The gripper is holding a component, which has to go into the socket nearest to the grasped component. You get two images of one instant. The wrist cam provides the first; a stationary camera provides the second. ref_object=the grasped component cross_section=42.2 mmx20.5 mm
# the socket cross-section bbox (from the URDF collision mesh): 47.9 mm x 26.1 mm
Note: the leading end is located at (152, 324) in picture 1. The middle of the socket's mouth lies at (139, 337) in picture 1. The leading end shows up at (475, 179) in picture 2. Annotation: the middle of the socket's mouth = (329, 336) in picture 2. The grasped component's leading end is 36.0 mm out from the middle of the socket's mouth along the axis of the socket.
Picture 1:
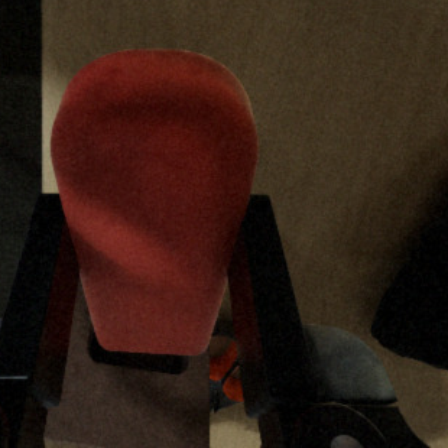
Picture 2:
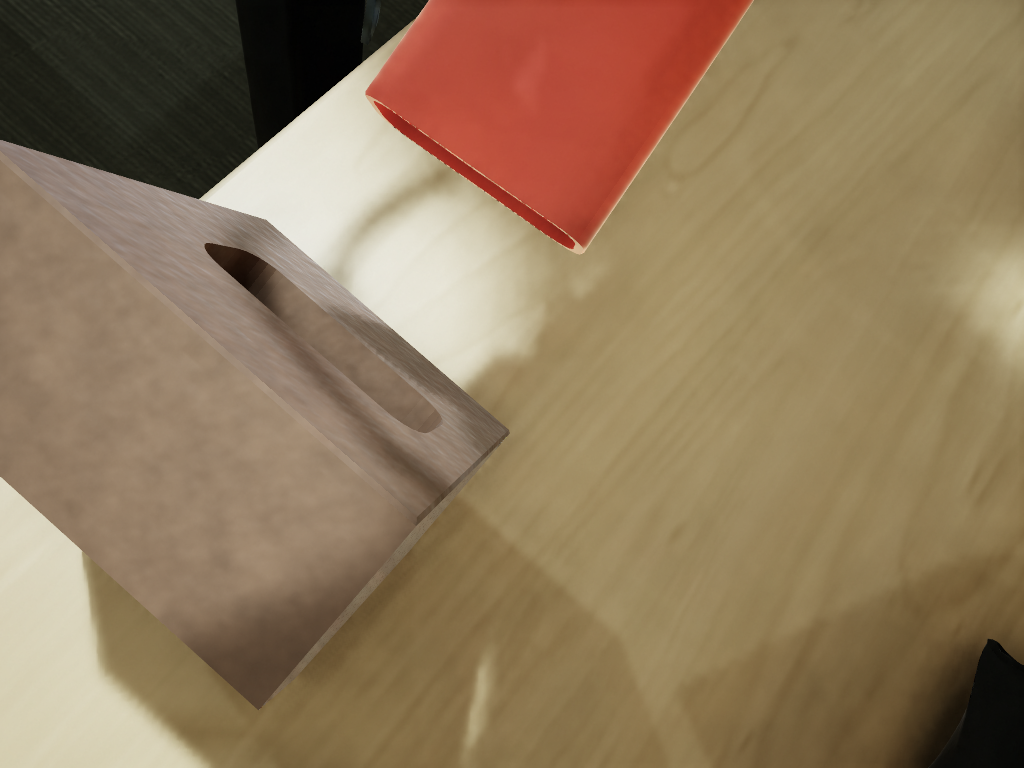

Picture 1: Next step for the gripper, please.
Swing the component's rear end 5 degrees right and 6 degrees toward the bottom of the picture, pivoting on its leading end. Twist it 4 degrees clockwise, as seen from its rear end. Move the component 2.7 mm left and 2.5 mm toward the top of the picture. Then slide it straight in.
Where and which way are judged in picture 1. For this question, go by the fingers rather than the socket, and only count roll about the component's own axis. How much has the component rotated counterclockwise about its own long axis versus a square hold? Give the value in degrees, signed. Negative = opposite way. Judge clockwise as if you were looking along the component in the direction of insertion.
-1
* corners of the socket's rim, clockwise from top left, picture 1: (95, 301), (191, 315), (189, 376), (83, 360)
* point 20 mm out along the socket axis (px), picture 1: (142, 327)
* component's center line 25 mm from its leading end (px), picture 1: (152, 298)
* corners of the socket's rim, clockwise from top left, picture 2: (188, 238), (257, 252), (450, 420), (417, 438)
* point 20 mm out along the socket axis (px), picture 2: (403, 245)
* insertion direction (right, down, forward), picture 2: [-0.64, 0.75, 0.13]
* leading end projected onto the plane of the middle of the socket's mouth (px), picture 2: (338, 348)
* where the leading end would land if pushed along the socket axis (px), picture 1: (145, 343)
